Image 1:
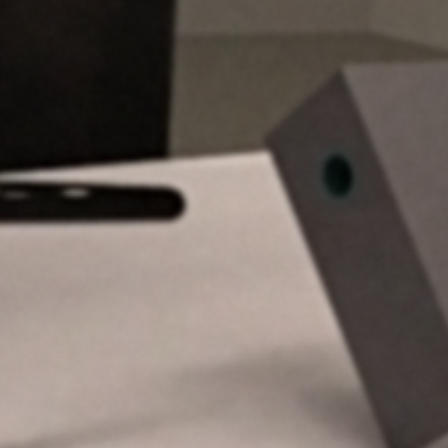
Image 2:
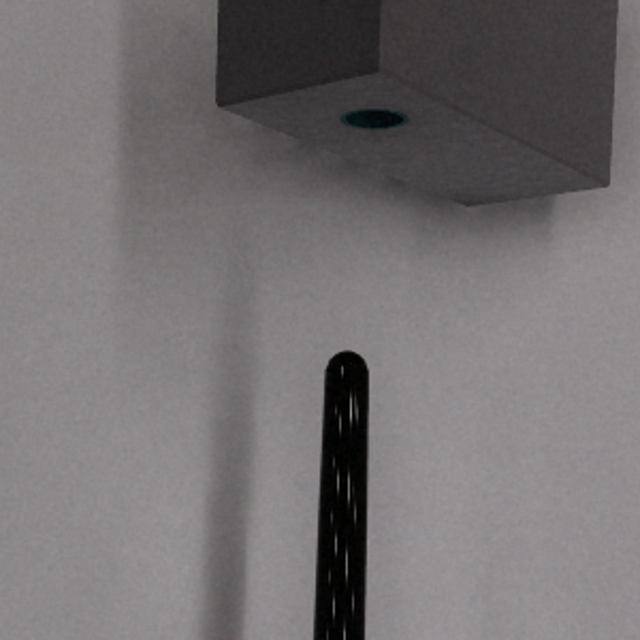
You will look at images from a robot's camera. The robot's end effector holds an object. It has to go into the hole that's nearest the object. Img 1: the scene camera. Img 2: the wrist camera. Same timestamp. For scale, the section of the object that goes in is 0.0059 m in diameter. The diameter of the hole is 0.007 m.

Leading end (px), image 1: (183, 204)
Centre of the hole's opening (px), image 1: (337, 176)
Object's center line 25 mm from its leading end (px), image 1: (31, 202)
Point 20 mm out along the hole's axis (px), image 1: (236, 186)
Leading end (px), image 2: (347, 351)
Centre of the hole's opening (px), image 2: (374, 119)
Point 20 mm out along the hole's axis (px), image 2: (368, 285)
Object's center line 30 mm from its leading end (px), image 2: (341, 590)
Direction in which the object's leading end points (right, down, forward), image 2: [0.03, -1.00, 0.04]
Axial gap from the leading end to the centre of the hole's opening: 28 mm
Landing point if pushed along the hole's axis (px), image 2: (354, 124)
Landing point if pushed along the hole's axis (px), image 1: (327, 188)
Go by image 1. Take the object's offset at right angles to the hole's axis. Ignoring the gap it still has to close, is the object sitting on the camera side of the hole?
No
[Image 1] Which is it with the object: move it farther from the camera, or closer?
Move it closer to the camera, 3 mm.
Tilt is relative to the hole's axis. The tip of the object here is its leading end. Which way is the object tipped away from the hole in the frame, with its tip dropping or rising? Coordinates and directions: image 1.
dropping
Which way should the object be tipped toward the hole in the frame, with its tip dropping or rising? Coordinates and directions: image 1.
rising
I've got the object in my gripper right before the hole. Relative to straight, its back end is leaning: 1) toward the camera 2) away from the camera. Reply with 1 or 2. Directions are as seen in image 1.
1
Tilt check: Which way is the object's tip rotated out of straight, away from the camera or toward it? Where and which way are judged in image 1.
The tip is rotated 2° away from the camera.
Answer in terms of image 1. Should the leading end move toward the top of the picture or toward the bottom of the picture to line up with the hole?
Up
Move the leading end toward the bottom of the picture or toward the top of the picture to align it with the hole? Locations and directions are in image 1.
Up
